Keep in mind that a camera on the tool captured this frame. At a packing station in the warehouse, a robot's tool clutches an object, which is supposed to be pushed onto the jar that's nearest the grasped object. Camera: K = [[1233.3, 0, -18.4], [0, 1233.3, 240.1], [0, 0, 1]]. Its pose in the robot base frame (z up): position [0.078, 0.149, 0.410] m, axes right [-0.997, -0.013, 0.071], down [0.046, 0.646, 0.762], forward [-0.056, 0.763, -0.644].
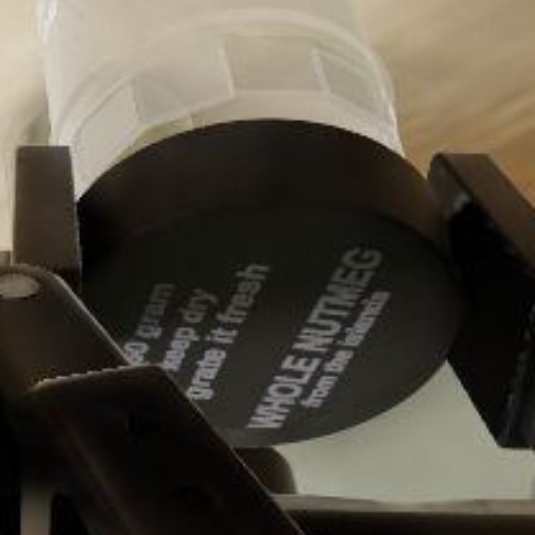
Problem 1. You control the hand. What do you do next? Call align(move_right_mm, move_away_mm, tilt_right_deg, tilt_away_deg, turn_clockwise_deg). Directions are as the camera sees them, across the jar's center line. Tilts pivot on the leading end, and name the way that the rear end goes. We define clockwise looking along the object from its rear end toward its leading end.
align(0.4, -6.2, 6, 4, 0)

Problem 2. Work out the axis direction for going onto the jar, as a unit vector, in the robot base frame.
[0.00, 0.00, -1.00]

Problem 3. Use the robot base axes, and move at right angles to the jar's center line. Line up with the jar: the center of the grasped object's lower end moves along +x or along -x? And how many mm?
1.7 mm +x

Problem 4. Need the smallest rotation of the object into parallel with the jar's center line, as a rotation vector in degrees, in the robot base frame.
[-2, -7, 0]

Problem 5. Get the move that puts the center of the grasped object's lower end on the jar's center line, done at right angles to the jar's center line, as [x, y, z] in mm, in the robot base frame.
[1.7, -5.9, 0.0]

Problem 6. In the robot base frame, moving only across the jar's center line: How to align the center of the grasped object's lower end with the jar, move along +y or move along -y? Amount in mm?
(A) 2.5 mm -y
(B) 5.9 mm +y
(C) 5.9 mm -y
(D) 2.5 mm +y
C

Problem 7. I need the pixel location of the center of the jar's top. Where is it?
(237, 213)

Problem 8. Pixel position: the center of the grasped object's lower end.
(246, 259)

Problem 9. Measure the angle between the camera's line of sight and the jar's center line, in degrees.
51

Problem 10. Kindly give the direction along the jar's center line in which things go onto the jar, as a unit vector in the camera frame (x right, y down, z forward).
[-0.07, -0.76, 0.64]

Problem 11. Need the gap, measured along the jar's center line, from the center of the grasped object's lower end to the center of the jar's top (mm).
2.9

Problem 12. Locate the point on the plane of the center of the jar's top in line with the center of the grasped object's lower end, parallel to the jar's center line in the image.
(242, 242)
